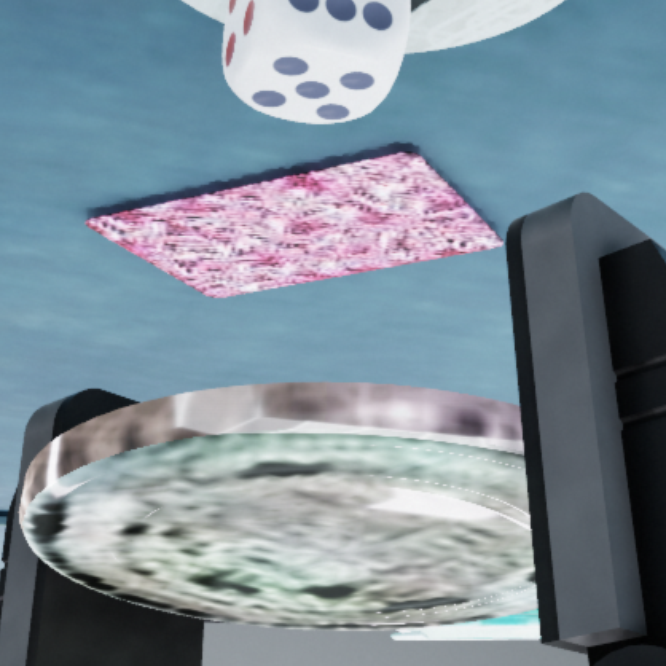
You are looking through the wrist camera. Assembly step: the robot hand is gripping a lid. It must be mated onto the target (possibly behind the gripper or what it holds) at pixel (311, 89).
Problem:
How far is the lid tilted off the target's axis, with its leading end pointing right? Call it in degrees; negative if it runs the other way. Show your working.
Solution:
Leading end at (341, 512)
10 mm back along its center line: (337, 615)
If it were straight, that would be at (339, 618)
The difference has a component of 2.1 px left
At about 10.64 px/mm, that's 2.1 / 10.64 = 0.2 mm
Its rear end leans asin(0.2 / 10) = 1° that way, so its leading end points right
Answer: 1
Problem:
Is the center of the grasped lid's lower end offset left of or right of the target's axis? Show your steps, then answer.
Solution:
Leading end at (341, 512), target at (311, 89)
Gap along the axis ≈ 46.8 mm
Pushed straight on, it lands at (350, 97)
Its miss has a component of 39.4 px right
Scale that way ≈ 8.94 px/mm
Offset = 39.4 / 8.94 = 4.4 mm
Answer: right
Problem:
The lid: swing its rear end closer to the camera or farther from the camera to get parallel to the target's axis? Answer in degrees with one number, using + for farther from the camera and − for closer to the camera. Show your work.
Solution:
Leading end at (341, 512)
10 mm back along its center line: (337, 615)
If it were straight, that would be at (339, 618)
The difference has a component of 1.9 px closer to the camera
At about 1.37 px/mm, that's 1.9 / 1.37 = 1.4 mm
Its rear end leans asin(1.4 / 10) = 8° that way, so its leading end points farther from the camera
Answer: 8
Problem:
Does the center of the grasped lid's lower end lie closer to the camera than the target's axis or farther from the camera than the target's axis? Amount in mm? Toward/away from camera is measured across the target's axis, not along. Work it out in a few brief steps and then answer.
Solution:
Leading end at (341, 512), target at (311, 89)
Gap along the axis ≈ 46.8 mm
Pushed straight on, it lands at (350, 97)
Its miss has a component of 5.9 px farther from the camera
Scale that way ≈ 4.46 px/mm
Offset = 5.9 / 4.46 = 1.3 mm
Answer: farther, 1.3 mm
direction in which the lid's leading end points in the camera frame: [-0.01, -0.84, 0.53]
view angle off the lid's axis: 70°
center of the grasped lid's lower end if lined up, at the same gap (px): (296, 509)
